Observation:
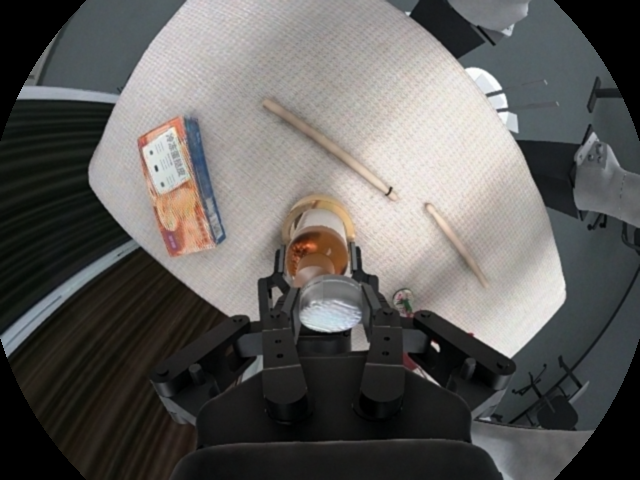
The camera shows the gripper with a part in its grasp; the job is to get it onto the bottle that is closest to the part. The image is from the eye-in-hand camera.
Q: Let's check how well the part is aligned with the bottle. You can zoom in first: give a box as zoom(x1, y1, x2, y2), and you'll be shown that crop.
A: zoom(270, 210, 430, 370)
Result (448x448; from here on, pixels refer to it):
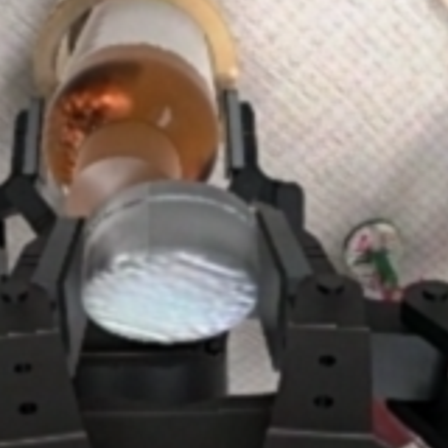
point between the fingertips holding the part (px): (171, 260)
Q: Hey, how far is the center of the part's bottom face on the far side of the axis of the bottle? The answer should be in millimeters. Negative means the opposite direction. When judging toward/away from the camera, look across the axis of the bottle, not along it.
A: -13.6
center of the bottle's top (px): (123, 208)
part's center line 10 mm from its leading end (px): (171, 270)
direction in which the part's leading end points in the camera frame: [0.01, -0.64, 0.77]
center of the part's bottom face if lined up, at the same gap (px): (118, 279)
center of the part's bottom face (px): (170, 235)
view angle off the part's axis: 53°
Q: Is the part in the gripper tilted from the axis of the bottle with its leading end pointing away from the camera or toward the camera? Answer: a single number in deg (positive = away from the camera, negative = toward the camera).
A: -19
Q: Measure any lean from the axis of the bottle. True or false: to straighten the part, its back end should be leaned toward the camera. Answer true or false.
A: true
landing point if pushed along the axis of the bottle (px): (167, 168)
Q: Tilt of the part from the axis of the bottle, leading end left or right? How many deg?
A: 0°
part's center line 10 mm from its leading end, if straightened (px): (172, 259)
